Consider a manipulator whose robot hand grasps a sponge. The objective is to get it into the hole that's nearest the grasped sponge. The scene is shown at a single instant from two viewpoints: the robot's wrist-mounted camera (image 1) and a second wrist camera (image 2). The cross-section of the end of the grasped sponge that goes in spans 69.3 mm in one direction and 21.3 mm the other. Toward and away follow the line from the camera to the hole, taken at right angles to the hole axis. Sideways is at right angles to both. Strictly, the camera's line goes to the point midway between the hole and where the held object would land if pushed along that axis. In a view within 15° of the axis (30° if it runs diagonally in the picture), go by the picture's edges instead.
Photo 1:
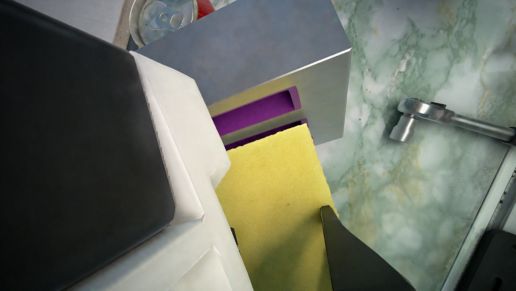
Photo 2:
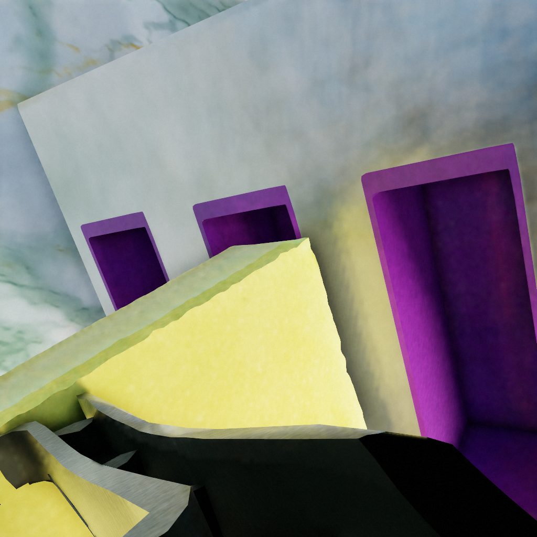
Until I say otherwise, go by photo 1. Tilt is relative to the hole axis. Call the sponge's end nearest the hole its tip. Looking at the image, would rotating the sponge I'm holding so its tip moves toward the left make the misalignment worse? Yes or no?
Yes
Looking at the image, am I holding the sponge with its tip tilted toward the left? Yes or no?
Yes
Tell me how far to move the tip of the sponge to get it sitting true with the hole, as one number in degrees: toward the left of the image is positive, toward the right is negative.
-3°
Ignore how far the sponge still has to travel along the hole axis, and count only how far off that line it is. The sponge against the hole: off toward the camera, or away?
toward the camera
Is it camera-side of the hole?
Yes.
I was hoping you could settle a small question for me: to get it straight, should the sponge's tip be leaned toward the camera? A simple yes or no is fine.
No
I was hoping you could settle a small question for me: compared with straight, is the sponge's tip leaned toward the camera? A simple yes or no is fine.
Yes
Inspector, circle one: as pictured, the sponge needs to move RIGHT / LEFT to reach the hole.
Left
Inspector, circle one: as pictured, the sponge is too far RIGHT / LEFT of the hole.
Right
